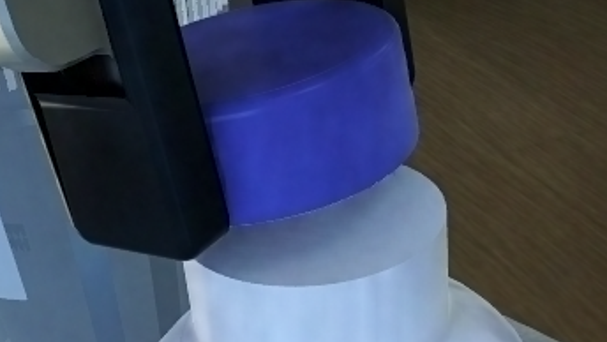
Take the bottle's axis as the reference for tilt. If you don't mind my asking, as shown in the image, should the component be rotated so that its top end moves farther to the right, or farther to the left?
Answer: Its top end should move 5° farther to the right.
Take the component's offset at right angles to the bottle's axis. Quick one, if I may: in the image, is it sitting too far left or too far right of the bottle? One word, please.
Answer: left
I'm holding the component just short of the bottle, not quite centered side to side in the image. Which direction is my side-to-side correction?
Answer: Rightward.
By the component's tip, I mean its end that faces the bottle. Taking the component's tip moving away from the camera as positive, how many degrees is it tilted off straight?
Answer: -3°
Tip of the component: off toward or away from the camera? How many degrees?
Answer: Toward, 3°
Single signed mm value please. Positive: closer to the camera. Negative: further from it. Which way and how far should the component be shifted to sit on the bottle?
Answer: 4
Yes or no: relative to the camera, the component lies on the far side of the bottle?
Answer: Yes
